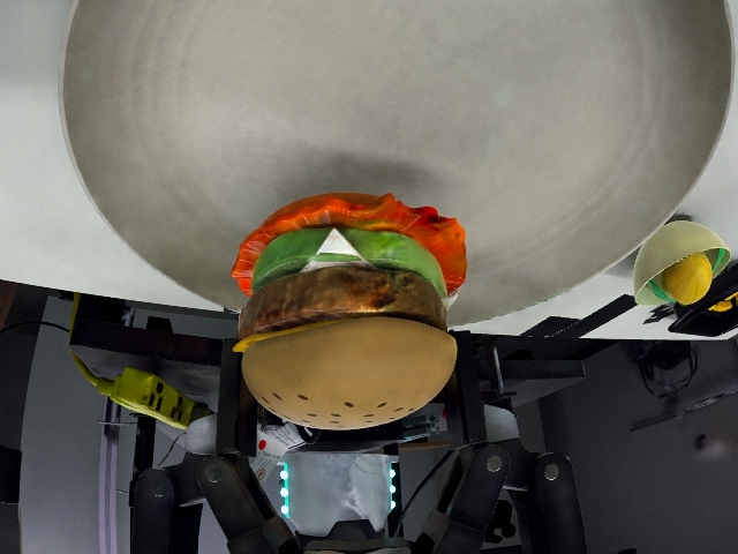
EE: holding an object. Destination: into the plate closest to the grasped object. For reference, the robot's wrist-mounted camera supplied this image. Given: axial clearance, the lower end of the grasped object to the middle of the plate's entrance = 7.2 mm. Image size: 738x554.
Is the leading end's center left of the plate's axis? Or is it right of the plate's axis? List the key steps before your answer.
Leading end at (347,251), plate at (422,203)
Gap along the axis ≈ 7.2 mm
Pushed straight in, it lands at (346,235)
Its miss has a component of 79.0 px left
Scale that way ≈ 2.73 px/mm
Offset = 79.0 / 2.73 = 28.9 mm
Answer: Left
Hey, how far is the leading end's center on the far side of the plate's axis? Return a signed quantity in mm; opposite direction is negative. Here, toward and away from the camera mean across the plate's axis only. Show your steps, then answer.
Leading end at (347,251), plate at (422,203)
Gap along the axis ≈ 7.2 mm
Pushed straight in, it lands at (346,235)
Its miss has a component of 25.8 px away from the camera
Scale that way ≈ 1.67 px/mm
Offset = 25.8 / 1.67 = 15.4 mm
Answer: 15.4
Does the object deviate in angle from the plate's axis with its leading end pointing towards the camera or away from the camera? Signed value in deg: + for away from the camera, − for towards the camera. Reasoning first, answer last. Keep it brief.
If it were straight, the object would be seen about 56° from end-on
It's seen about 55° from end-on
Its rear end leans 56 - 55 = 1° towards the camera, so its leading end points away from the camera
Answer: 1
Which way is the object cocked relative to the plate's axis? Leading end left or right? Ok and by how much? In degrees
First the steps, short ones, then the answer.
Leading end at (347,251)
50 mm back along its center line: (351,383)
If it were straight, that would be at (351,383)
The difference has a component of 0.5 px right
At about 3.14 px/mm, that's 0.5 / 3.14 = 0.2 mm
Its rear end leans asin(0.2 / 50) = 0° that way
Answer: 0°
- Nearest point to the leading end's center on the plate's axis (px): (425,219)
